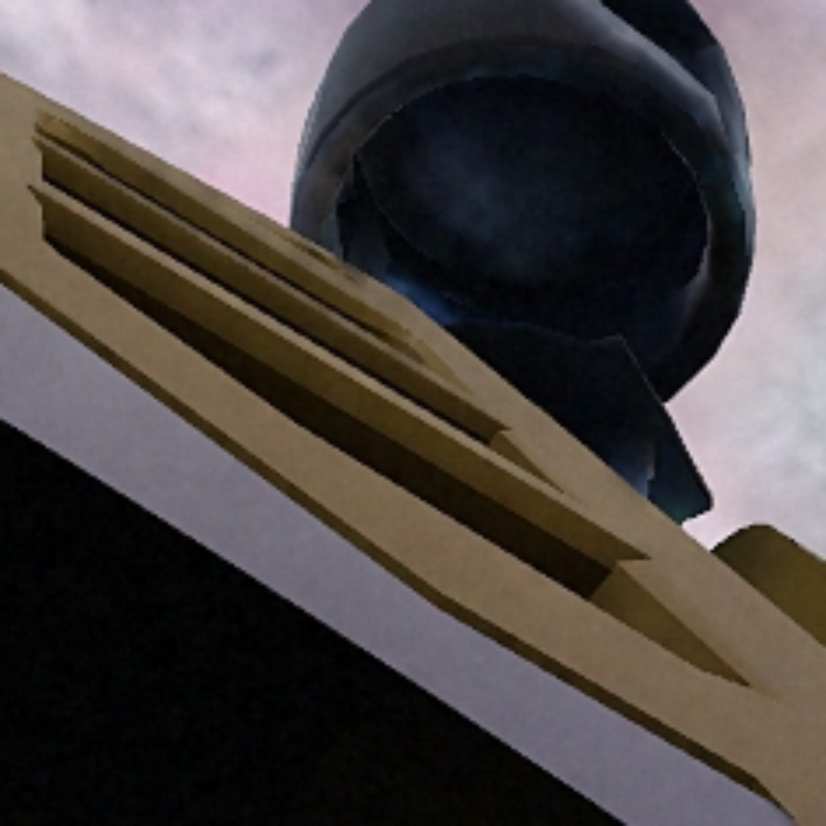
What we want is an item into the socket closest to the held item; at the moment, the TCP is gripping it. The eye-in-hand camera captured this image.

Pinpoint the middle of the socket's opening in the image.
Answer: (517, 256)
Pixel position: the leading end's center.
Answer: (501, 466)
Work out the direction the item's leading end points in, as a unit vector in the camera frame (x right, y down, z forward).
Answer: [0.16, -0.54, 0.82]
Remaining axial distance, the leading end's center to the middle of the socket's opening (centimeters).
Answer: 0.15 cm
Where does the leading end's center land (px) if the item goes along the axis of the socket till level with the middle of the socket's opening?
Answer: (503, 444)
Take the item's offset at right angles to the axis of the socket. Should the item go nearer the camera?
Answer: Yes
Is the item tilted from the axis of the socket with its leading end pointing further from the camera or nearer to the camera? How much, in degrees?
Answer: nearer, 6°
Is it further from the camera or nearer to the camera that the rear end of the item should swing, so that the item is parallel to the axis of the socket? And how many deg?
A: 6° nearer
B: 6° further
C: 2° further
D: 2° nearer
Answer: A
